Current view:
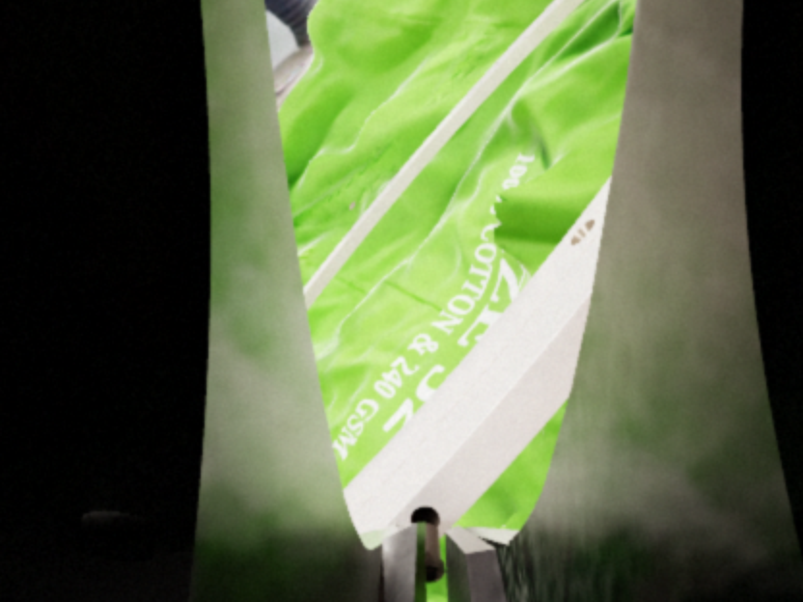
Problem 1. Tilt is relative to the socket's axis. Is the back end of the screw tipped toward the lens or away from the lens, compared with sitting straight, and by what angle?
Away from the lens, 22°

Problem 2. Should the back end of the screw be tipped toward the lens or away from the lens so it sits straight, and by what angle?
Toward the lens, 22°

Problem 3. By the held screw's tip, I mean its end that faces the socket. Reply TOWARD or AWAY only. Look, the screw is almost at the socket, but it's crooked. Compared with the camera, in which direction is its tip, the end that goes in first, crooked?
TOWARD

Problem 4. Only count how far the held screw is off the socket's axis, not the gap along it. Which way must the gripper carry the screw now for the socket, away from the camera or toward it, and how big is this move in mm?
Toward the camera, 1 mm.

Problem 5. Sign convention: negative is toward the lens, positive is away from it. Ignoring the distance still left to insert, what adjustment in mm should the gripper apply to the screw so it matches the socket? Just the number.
-1
